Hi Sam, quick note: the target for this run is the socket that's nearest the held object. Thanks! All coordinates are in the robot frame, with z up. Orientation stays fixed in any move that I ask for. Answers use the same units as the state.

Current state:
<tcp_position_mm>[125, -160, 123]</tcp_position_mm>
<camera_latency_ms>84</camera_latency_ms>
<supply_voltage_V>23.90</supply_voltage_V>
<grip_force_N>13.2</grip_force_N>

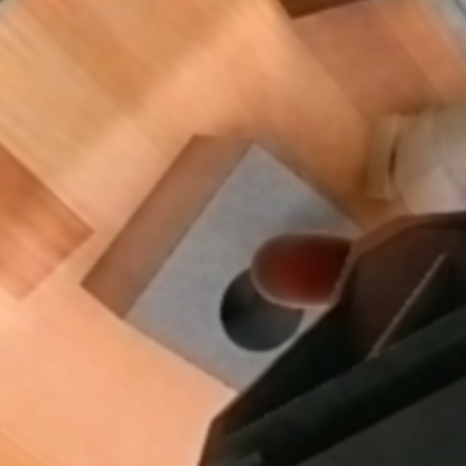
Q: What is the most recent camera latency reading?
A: 84 ms
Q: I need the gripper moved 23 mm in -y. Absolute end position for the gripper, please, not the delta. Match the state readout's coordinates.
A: [125, -183, 123]
